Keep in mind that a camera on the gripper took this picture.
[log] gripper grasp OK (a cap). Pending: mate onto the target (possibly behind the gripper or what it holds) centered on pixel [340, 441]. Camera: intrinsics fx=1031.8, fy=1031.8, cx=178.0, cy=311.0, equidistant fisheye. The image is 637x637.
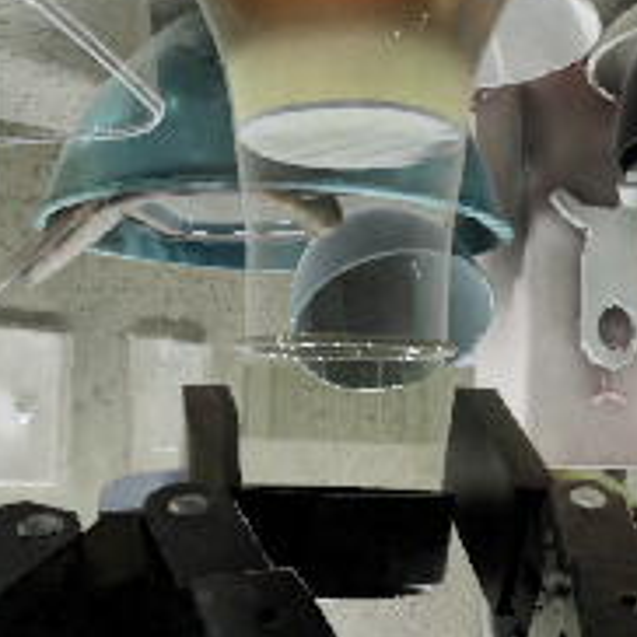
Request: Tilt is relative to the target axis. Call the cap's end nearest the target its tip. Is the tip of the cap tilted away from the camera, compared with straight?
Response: Yes
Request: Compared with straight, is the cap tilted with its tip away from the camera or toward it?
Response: It's tilted with its tip away from the camera.
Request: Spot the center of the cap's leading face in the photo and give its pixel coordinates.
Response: x=336, y=489
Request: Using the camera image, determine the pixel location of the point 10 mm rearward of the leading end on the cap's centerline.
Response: x=333, y=549
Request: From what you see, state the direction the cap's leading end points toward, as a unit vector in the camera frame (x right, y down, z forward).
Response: [0.05, -0.99, 0.13]
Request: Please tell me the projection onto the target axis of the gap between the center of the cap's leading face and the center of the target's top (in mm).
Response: 7.8 mm
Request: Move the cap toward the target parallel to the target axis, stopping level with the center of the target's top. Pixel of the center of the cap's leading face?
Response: x=338, y=442
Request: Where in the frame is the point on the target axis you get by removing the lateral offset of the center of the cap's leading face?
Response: x=338, y=488
